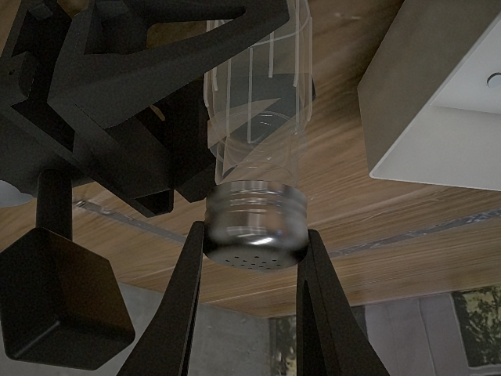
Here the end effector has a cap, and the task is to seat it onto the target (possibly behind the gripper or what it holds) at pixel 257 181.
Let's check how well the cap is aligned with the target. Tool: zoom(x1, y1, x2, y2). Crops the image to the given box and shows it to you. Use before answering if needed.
zoom(170, 80, 370, 280)
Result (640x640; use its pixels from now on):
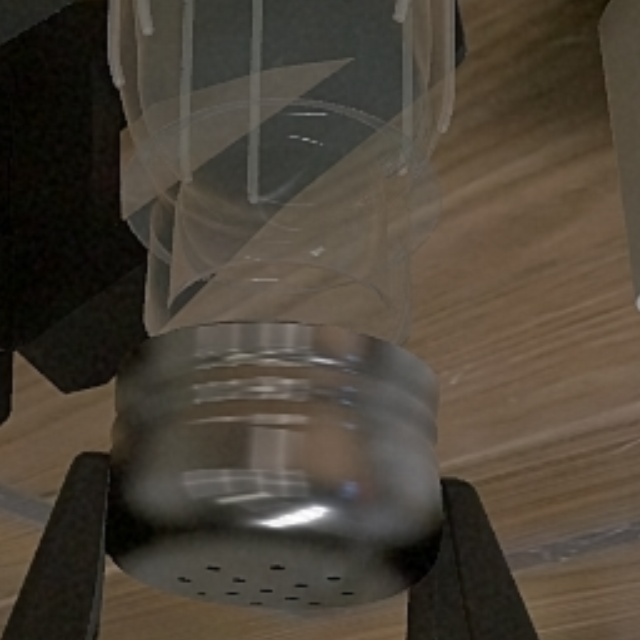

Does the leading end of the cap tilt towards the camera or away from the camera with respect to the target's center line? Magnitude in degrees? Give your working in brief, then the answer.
Leading end at [277, 386]
20 mm back along its center line: [267, 577]
If it were straight, that would be at [272, 572]
The difference has a component of 6.5 px away from the camera
At about 3.37 px/mm, that's 6.5 / 3.37 = 1.9 mm
Its back end leans asin(1.9 / 20) = 5° that way, so its leading end points towards the camera
Answer: Towards, 5°

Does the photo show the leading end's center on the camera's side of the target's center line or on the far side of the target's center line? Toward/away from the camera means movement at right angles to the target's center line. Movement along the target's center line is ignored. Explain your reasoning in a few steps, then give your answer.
Leading end at [277, 386], target at [278, 324]
Gap along the axis ≈ 10.4 mm
Pushed straight on, it lands at [279, 299]
Its miss has a component of 25.4 px towards the camera
Scale that way ≈ 4.62 px/mm
Offset = 25.4 / 4.62 = 5.5 mm
Answer: Camera's side

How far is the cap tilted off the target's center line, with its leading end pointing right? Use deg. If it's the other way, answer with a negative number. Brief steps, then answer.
Leading end at [277, 386]
20 mm back along its center line: [267, 577]
If it were straight, that would be at [272, 572]
The difference has a component of 5.3 px left
At about 10.32 px/mm, that's 5.3 / 10.32 = 0.5 mm
Its back end leans asin(0.5 / 20) = 1° that way, so its leading end points right
Answer: 1
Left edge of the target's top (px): [142, 321]
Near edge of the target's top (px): [280, 250]
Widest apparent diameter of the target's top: 268 px
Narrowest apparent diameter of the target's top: 133 px
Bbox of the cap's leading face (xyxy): [116, 318, 439, 439]
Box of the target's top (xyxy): [145, 251, 413, 386]
